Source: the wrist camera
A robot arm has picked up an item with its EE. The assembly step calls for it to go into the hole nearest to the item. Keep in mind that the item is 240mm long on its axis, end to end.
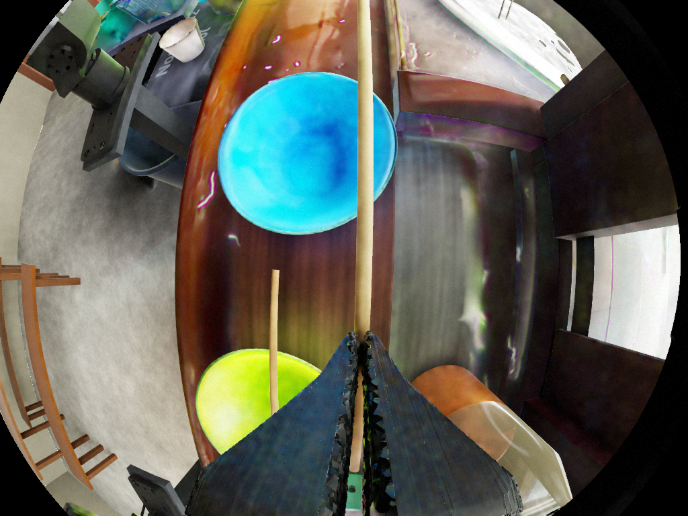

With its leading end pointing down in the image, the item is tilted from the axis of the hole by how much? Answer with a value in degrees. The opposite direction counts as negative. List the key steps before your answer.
Leading end at [354, 468]
50 mm back along its center line: [357, 428]
If it were straight, that would be at [358, 440]
The difference has a component of 12.3 px up in the image
At about 1.66 px/mm, that's 12.3 / 1.66 = 7.4 mm
Its tail end leans asin(7.4 / 50) = 9° that way, so its leading end points down in the image
Answer: 9
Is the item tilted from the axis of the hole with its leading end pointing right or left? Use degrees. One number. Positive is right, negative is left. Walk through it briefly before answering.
Leading end at [354, 468]
50 mm back along its center line: [357, 428]
If it were straight, that would be at [358, 440]
The difference has a component of 1.0 px left
At about 1.97 px/mm, that's 1.0 / 1.97 = 0.5 mm
Its tail end leans asin(0.5 / 50) = 1° that way, so its leading end points right
Answer: 1
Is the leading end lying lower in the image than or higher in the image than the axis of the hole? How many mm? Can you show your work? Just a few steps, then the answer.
Leading end at [354, 468], hole at [351, 488]
Gap along the axis ≈ 78.9 mm
Pushed straight in, it lands at [350, 491]
Its miss has a component of 2.8 px down in the image
Scale that way ≈ 0.96 px/mm
Offset = 2.8 / 0.96 = 2.9 mm
Answer: lower, 2.9 mm
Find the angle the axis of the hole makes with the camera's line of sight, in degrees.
13 degrees
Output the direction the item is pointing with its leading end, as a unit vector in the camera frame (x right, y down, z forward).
[0.00, 0.95, 0.30]
